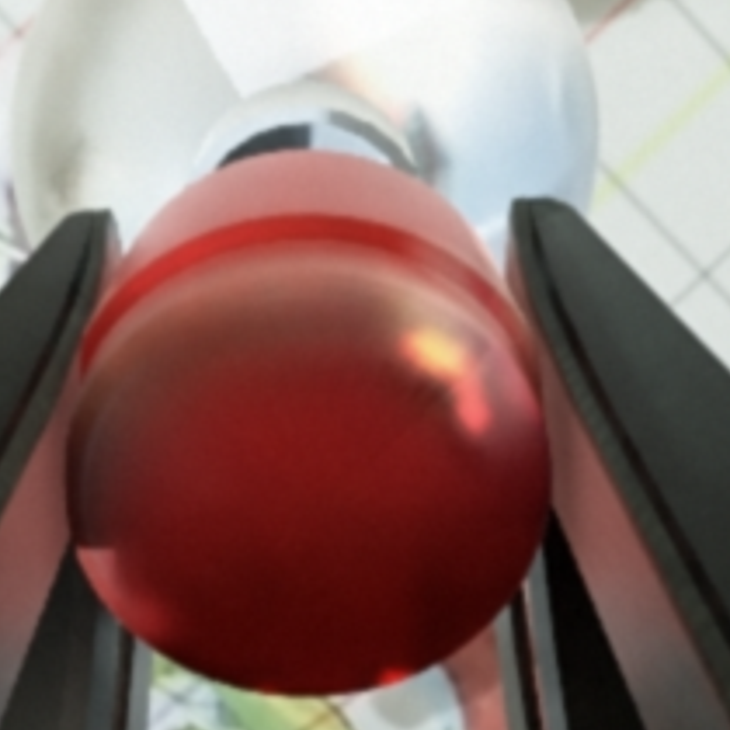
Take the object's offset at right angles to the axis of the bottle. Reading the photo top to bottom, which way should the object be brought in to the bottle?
Toward the top

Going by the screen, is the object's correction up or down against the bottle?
The correction is up on the screen.

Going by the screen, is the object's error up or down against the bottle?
The error is down on the screen.
